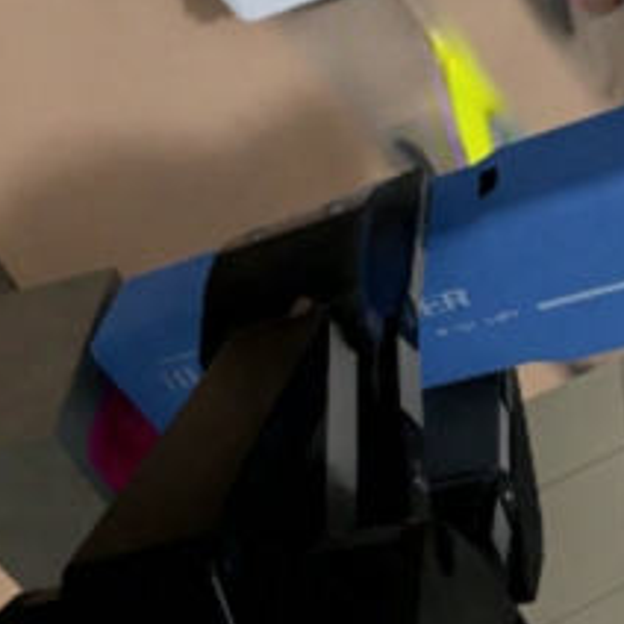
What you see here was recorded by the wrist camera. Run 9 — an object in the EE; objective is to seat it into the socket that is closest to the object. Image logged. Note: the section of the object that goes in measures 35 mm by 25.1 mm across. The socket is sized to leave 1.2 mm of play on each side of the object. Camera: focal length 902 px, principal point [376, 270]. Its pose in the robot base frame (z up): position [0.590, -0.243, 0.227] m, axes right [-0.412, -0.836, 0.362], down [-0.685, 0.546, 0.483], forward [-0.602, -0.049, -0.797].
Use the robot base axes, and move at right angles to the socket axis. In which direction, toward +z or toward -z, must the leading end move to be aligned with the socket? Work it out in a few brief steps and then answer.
Move toward the bottom of the picture ≈ 21.1 mm, along [-0.69, 0.36, 0.62]
Move away from the viewer ≈ 2.0 mm, along [-0.71, -0.19, -0.68]
z: 21.1 × 0.62 + 2.0 × -0.68 = 11.7 mm
So: +z

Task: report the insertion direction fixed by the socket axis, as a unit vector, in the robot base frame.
[0.13, 0.91, -0.39]

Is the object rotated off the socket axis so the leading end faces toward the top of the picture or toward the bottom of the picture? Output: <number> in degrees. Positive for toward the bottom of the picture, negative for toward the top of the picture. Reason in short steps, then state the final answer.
Leading end at [144, 365]
50 mm back along its center line: [336, 310]
If it were straight, that would be at [352, 318]
The difference has a component of 8.6 px toward the top of the picture
At about 4.66 px/mm, that's 8.6 / 4.66 = 1.8 mm
Its back end leans asin(1.8 / 50) = 2° that way, so its leading end points toward the bottom of the picture
So: 2

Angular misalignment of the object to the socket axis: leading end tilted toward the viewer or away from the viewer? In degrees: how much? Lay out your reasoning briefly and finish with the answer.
If it were straight, the object would be seen about 64° from end-on
It's seen about 54° from end-on
Its back end leans 64 - 54 = 10° toward the viewer, so its leading end points away from the viewer
So: Away, 10 degrees

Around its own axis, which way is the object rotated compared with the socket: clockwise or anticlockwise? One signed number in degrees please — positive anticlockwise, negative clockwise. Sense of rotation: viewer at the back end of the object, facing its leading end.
-1

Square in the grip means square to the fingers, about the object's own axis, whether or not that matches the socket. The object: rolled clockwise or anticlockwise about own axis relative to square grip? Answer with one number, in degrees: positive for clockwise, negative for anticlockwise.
0
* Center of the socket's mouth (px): [146, 459]
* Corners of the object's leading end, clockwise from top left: [120, 280], [197, 376], [169, 449], [83, 350]
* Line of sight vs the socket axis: 63 degrees
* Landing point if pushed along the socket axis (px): [125, 369]
